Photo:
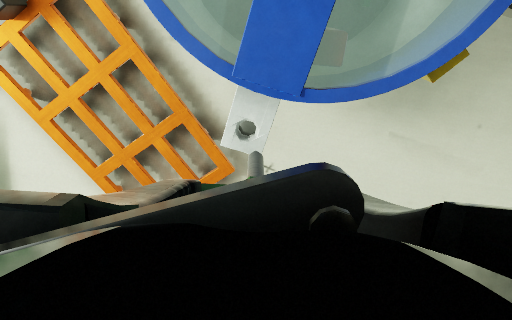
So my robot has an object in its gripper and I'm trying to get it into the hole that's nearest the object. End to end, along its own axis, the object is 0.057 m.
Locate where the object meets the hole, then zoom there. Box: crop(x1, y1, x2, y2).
crop(210, 90, 310, 190)
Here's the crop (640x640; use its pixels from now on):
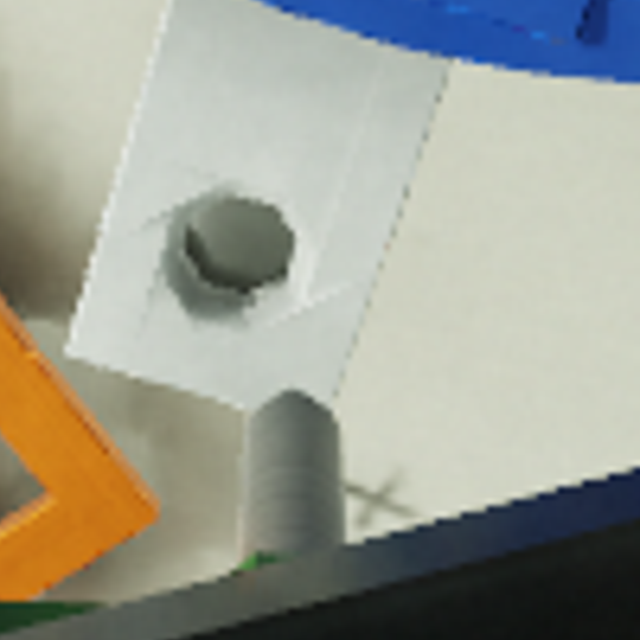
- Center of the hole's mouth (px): (240, 258)
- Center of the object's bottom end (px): (292, 401)
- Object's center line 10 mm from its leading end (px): (293, 480)
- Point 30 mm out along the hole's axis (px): (228, 446)
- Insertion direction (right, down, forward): [0.00, -0.40, 0.91]
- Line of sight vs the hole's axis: 19 deg
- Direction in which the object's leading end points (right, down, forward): [0.00, -0.48, 0.88]
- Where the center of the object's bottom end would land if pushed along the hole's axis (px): (292, 354)
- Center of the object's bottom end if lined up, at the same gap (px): (237, 301)
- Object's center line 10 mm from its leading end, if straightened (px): (292, 467)

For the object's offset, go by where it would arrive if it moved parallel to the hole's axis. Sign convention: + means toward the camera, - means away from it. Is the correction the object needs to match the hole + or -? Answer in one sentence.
The correction is +.

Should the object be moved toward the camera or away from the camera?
toward the camera
